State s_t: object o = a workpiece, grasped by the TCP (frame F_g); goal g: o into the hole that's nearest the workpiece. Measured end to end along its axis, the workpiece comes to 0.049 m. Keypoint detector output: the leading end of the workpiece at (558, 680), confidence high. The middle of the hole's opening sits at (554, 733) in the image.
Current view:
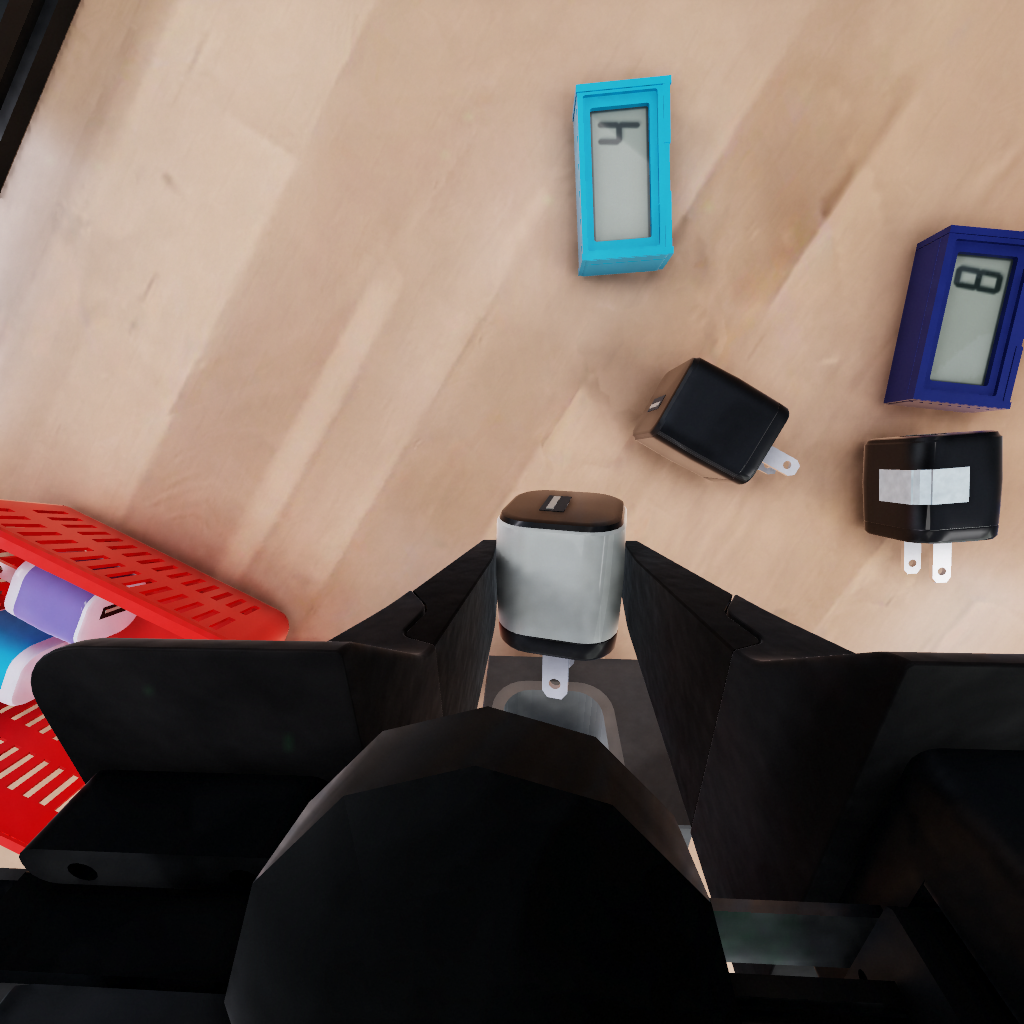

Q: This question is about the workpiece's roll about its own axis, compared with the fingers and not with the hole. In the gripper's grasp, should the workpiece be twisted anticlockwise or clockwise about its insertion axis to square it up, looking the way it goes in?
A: Anticlockwise
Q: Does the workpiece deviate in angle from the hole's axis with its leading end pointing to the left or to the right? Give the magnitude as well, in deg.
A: Right, 1°
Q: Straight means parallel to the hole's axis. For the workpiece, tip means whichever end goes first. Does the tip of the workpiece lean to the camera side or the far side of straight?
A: It leans to the camera side, by 10°.
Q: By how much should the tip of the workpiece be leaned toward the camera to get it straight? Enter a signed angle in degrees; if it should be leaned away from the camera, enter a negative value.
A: -10°
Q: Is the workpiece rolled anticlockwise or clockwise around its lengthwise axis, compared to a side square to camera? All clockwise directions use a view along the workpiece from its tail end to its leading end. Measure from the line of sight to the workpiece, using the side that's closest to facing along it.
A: Clockwise
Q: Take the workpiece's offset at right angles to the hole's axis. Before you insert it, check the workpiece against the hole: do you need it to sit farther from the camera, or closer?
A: Farther
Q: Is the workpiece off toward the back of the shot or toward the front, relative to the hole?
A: Toward the front
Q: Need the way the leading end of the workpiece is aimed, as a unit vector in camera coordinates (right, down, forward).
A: [0.00, 0.96, 0.29]
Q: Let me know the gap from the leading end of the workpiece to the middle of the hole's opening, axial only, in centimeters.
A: 2.84 cm
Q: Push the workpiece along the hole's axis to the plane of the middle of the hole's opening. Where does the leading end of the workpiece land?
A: (554, 750)
